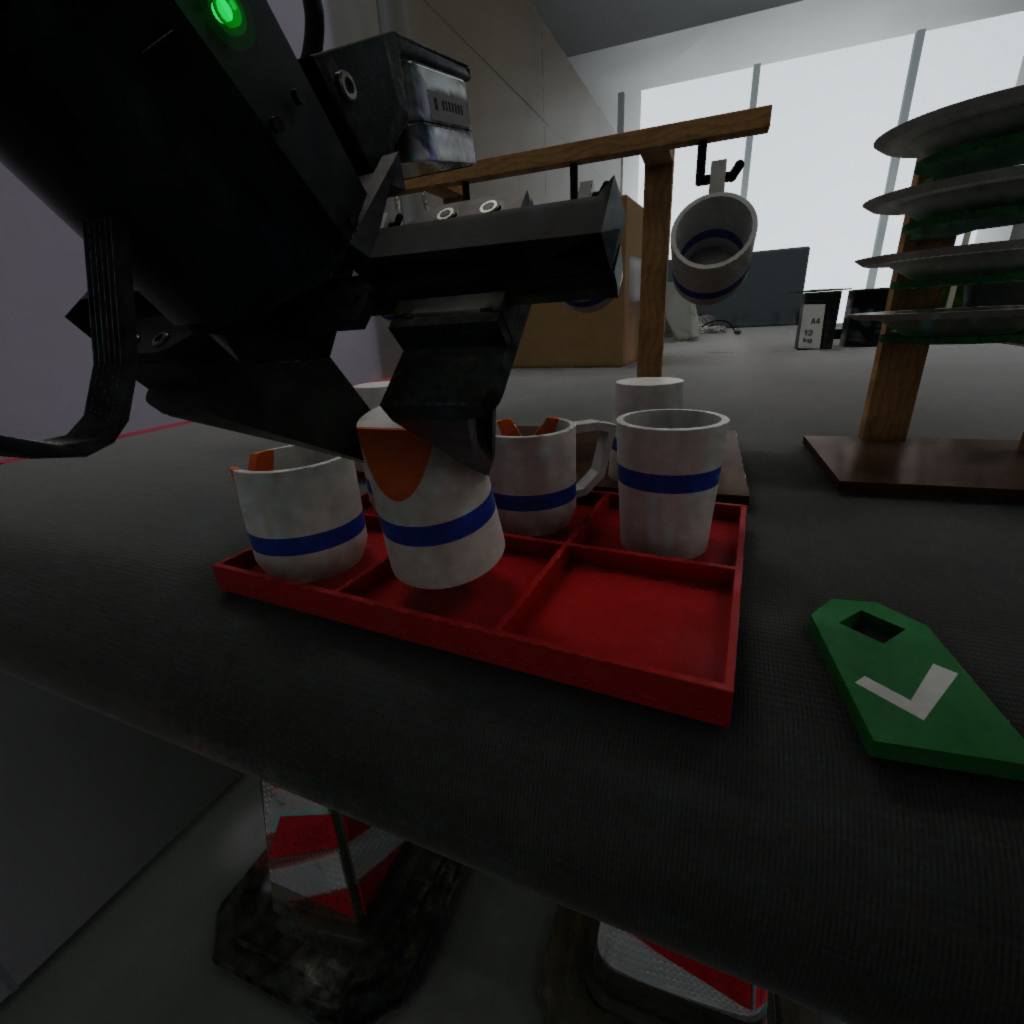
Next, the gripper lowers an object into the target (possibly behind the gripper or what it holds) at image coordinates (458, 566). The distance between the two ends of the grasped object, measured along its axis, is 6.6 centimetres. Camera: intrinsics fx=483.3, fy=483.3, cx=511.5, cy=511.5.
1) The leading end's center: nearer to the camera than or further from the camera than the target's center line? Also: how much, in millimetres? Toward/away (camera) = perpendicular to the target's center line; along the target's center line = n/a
nearer, 1 mm
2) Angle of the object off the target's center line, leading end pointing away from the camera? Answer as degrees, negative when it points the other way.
10
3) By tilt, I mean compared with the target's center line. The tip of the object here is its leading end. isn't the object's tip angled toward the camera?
no
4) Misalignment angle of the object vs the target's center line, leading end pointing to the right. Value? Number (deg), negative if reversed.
6
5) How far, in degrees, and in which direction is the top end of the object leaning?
6° to the left
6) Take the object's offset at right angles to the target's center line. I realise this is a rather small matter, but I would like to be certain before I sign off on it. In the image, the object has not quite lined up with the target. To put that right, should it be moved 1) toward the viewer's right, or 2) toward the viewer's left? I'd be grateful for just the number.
1
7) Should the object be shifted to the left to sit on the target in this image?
No
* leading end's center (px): (448, 550)
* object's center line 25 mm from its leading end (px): (436, 504)
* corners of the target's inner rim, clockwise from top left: (337, 591), (435, 525), (563, 544), (493, 629)
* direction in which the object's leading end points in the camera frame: [0.13, 0.84, 0.53]
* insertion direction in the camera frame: [0.06, 0.93, 0.37]
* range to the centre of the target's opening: 22.7 cm
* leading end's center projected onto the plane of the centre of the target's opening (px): (450, 568)
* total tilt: 11°
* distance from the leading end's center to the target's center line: 4 mm
